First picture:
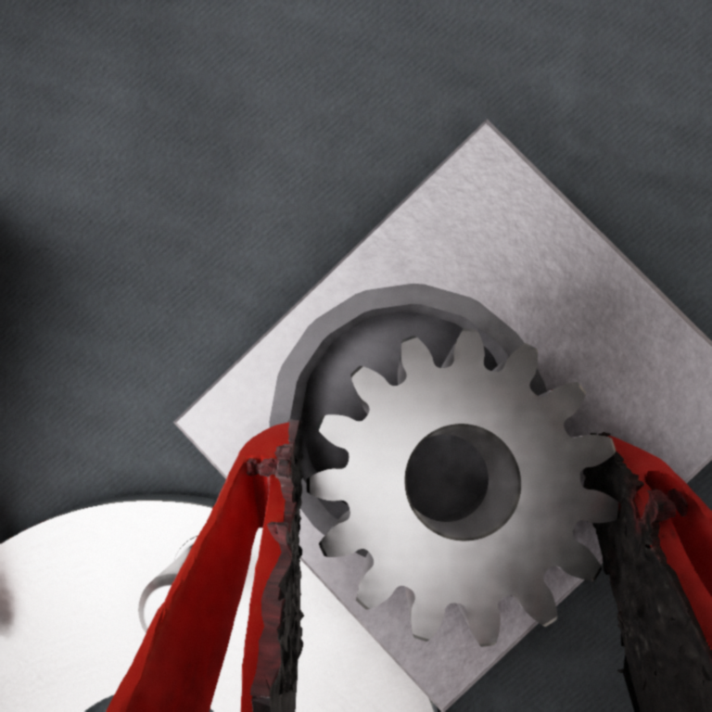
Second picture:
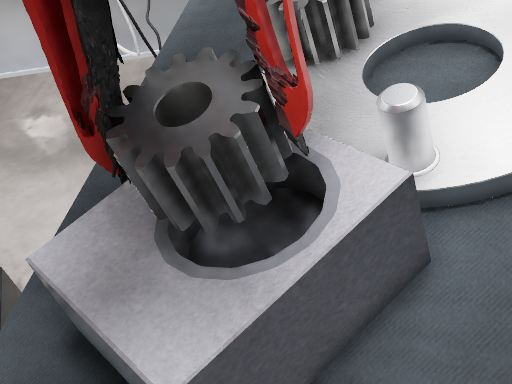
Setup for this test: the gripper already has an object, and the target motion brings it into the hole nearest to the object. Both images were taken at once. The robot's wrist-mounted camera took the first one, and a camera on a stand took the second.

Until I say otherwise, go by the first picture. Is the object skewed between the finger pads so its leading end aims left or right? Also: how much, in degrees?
0°

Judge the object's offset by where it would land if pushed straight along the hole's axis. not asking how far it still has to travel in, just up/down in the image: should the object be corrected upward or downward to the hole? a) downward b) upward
b

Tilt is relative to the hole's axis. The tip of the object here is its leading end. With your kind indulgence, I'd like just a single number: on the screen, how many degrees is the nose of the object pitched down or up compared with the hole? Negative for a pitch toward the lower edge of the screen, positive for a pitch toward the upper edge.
-8°

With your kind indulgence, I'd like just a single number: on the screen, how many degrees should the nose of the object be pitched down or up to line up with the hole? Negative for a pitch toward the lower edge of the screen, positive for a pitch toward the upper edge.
+8°

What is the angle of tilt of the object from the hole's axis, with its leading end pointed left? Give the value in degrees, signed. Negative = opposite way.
1

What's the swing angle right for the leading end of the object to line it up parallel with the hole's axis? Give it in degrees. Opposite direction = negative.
1

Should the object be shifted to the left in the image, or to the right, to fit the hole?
It should be shifted to the left.
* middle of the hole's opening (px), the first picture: (408, 423)
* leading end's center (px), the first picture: (444, 477)
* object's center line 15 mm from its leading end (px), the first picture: (454, 479)
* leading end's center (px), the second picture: (218, 170)
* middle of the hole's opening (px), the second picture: (244, 204)
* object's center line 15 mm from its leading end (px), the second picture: (198, 132)
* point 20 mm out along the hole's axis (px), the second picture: (220, 147)
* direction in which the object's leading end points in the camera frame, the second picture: [0.31, 0.62, 0.73]
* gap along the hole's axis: 6.3 mm
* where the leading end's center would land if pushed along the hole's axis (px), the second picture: (225, 186)
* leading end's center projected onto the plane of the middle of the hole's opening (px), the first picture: (442, 472)
